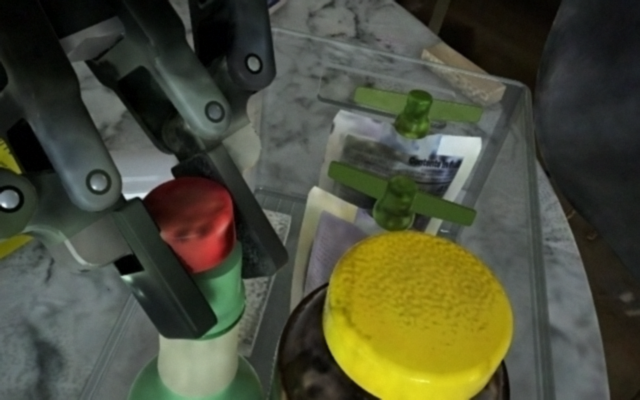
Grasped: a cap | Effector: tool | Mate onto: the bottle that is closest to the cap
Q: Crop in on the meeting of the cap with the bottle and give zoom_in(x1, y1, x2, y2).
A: zoom_in(110, 180, 280, 350)
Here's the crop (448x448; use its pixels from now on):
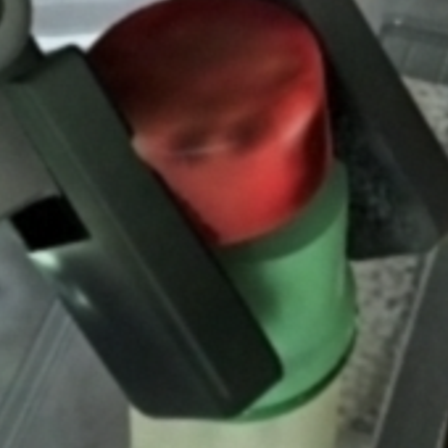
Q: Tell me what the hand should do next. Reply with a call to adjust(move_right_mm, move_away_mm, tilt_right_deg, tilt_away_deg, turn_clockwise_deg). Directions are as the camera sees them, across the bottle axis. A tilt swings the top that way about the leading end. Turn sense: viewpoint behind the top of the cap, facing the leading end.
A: adjust(2.6, 0.2, 8, -7, 0)
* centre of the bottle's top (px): [241, 179]
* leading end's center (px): [215, 162]
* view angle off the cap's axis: 48.4 degrees
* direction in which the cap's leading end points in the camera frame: [0.01, 0.78, 0.63]
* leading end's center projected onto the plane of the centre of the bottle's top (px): [215, 181]
